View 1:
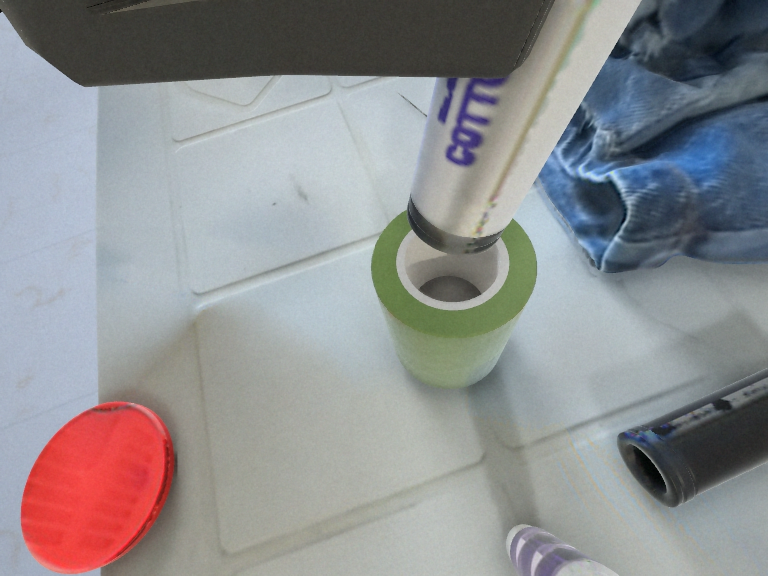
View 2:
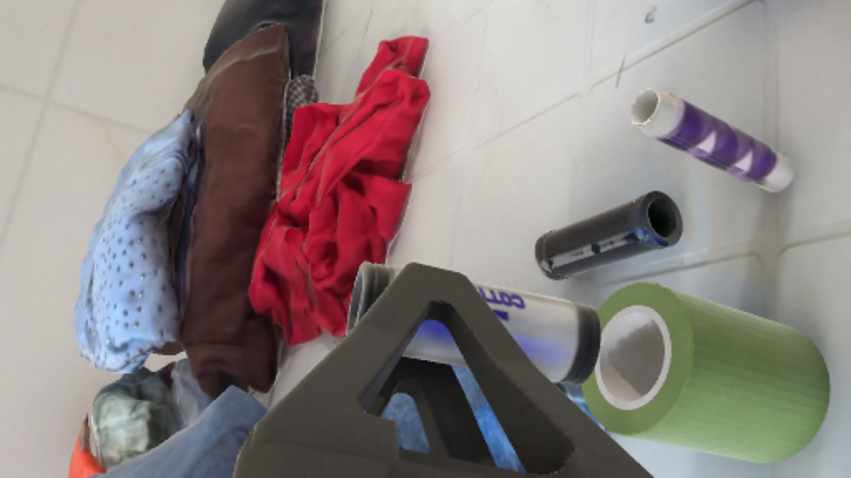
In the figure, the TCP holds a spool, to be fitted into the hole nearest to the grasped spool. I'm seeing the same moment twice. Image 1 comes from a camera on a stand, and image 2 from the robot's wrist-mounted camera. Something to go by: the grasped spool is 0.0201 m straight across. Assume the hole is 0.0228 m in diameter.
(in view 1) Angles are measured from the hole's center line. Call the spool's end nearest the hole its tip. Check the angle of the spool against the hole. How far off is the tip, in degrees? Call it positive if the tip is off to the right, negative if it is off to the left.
-13°

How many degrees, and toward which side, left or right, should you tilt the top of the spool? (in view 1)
13 degrees, left

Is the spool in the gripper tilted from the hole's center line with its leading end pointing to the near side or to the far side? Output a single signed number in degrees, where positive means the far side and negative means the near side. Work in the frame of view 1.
-7

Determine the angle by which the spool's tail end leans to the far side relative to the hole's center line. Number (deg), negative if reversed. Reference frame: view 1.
7
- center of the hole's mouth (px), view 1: [451, 259]
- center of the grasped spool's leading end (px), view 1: [454, 218]
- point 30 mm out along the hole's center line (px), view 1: [457, 166]
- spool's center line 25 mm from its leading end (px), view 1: [501, 100]
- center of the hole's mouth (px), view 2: [630, 356]
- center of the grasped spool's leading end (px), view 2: [582, 345]
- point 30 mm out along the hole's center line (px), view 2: [536, 332]
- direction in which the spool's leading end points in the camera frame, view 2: [0.96, 0.20, 0.21]
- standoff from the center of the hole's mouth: 15.8 mm
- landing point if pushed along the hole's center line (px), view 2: [630, 357]
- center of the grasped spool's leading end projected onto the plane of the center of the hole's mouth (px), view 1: [451, 258]

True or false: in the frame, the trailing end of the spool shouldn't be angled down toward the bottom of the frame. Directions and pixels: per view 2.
True
